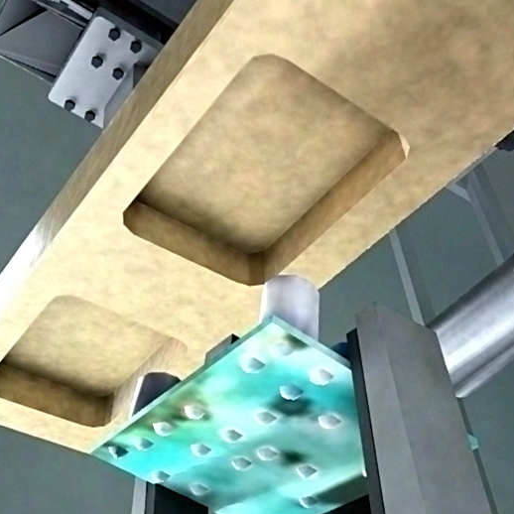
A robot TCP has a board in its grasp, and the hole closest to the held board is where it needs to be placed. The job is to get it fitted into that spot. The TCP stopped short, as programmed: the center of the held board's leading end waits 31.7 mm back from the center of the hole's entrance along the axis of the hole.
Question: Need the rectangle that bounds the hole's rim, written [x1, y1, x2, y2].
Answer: [112, 42, 422, 293]

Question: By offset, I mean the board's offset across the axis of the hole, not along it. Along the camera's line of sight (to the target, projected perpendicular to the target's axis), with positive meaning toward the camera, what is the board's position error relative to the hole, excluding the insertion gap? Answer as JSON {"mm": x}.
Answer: {"mm": -18}

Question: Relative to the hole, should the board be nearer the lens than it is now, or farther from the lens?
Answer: Nearer

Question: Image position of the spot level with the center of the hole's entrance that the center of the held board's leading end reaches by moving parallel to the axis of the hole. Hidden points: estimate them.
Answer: (264, 251)

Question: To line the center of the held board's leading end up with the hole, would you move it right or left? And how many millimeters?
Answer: 0 mm

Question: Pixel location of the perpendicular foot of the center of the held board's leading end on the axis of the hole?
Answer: (267, 309)

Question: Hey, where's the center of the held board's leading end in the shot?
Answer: (272, 372)

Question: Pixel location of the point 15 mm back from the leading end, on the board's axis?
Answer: (266, 443)

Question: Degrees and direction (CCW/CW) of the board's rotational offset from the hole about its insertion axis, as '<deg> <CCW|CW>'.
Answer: 2 CW

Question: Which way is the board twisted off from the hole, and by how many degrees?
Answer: Clockwise, 2°

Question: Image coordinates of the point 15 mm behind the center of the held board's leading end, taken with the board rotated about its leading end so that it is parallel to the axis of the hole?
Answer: (277, 444)

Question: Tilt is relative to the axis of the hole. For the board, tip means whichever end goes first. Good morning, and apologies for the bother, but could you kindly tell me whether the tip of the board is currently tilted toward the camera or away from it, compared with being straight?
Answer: Away

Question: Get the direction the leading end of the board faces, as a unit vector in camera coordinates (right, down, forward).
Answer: [0.14, -0.69, 0.71]

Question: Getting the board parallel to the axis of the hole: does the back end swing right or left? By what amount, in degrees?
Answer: right, 7°

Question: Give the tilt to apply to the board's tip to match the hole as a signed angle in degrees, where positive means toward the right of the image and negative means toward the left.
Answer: -7°
